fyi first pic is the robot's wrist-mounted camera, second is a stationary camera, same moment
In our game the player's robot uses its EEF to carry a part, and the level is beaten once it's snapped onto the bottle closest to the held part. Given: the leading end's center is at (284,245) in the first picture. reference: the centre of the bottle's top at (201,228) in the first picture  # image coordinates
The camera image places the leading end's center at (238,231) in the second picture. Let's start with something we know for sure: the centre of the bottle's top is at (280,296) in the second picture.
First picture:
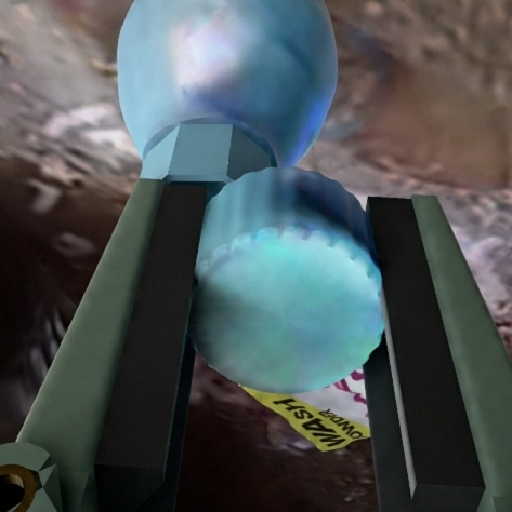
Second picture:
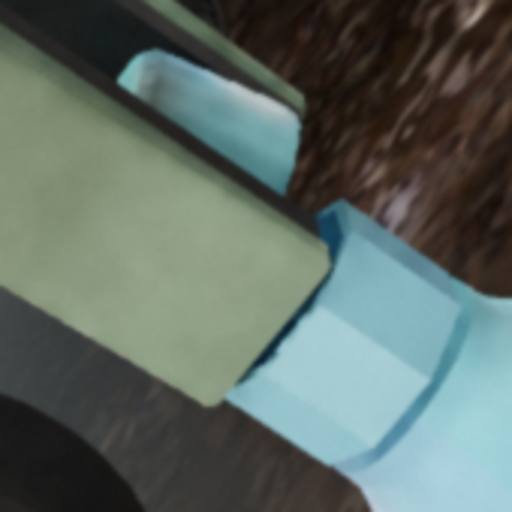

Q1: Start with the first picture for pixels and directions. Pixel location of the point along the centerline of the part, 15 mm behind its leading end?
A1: (285,300)

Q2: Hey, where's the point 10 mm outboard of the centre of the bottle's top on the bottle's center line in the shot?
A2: (194,268)

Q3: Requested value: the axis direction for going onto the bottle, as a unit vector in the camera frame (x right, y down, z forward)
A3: [0.03, -0.51, 0.86]

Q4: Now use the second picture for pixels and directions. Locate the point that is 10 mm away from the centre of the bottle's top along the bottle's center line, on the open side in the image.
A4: (211,249)

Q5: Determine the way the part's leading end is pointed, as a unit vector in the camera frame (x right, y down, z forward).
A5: [0.89, 0.40, 0.23]

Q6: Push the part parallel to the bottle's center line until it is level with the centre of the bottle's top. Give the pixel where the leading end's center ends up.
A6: (267,251)

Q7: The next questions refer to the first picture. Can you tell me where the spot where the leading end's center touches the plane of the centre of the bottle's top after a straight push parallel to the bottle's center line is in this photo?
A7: (284,228)

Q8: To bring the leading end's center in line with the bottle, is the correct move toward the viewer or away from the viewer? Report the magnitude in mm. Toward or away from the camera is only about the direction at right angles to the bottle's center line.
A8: away, 1.7 mm

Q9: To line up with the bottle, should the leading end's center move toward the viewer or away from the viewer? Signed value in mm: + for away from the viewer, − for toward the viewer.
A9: +1.7

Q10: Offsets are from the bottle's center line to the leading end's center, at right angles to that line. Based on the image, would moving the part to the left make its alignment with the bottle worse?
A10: No

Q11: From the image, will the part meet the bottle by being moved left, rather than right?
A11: Yes

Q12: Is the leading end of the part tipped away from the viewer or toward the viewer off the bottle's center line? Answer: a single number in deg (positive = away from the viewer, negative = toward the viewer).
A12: +9.6

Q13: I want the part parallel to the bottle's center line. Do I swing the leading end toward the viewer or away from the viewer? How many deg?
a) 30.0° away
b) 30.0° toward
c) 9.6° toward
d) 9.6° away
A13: c

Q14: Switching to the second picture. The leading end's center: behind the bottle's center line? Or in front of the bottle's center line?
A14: behind

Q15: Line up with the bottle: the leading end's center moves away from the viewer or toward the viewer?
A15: toward

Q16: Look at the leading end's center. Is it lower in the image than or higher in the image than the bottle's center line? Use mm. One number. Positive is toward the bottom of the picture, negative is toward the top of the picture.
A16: -3.5
